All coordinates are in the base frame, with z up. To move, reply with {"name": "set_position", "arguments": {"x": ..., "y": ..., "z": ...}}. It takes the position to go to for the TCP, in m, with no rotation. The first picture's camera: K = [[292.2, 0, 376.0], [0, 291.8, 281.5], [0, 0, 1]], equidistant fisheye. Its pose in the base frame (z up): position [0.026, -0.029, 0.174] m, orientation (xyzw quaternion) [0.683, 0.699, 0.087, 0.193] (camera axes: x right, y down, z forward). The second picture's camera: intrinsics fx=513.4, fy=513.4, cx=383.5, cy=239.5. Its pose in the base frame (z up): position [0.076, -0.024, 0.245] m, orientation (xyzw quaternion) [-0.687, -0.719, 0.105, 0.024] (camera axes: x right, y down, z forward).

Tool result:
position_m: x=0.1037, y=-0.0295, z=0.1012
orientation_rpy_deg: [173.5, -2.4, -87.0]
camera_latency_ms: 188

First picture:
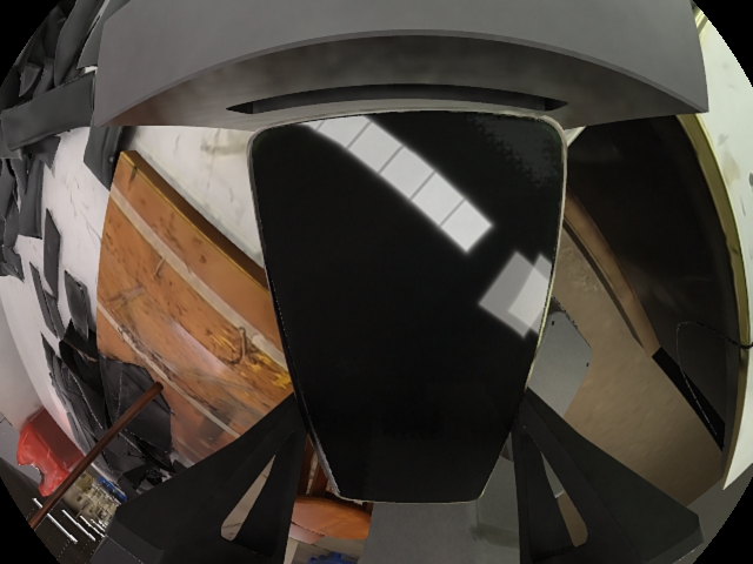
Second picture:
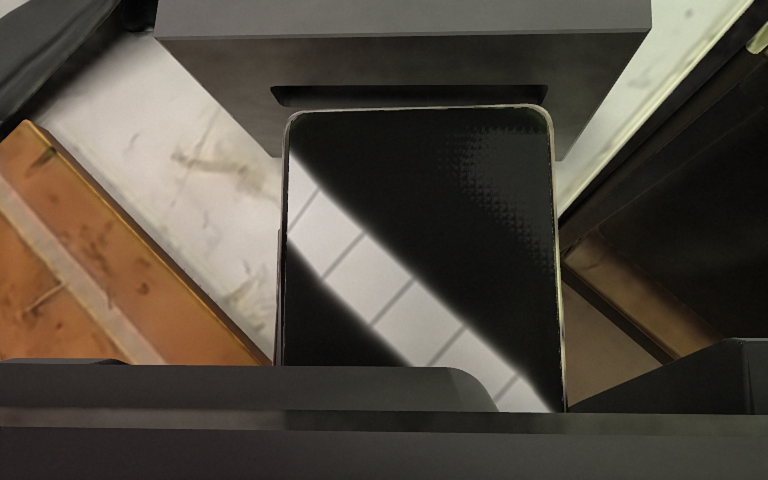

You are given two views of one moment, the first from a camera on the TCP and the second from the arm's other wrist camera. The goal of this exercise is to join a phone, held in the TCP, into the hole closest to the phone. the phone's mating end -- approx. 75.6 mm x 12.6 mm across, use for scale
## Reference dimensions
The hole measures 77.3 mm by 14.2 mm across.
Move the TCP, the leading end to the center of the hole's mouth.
{"name": "set_position", "arguments": {"x": 0.1003, "y": -0.0320, "z": 0.1039}}
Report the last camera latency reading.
188 ms
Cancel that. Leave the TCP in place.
{"name": "set_position", "arguments": {"x": 0.1037, "y": -0.0295, "z": 0.1012}}
